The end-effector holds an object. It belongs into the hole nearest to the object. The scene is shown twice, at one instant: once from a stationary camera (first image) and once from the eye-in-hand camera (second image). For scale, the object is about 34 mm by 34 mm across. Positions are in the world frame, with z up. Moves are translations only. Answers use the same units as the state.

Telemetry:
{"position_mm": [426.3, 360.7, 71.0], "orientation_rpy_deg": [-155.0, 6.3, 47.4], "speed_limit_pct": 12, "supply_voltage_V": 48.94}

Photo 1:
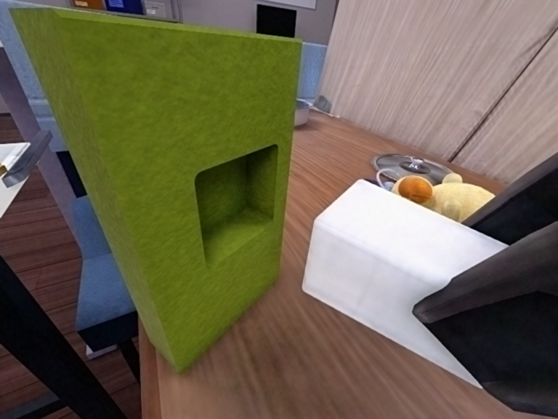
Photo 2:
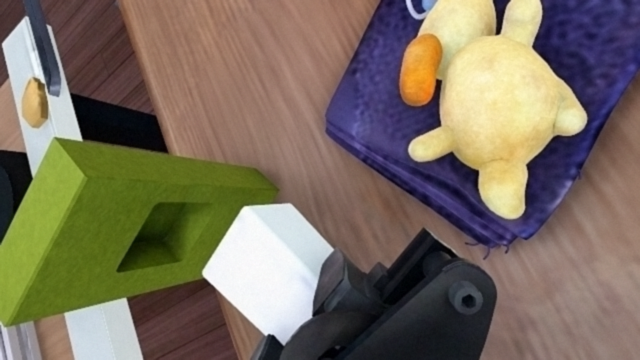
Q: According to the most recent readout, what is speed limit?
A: 12%
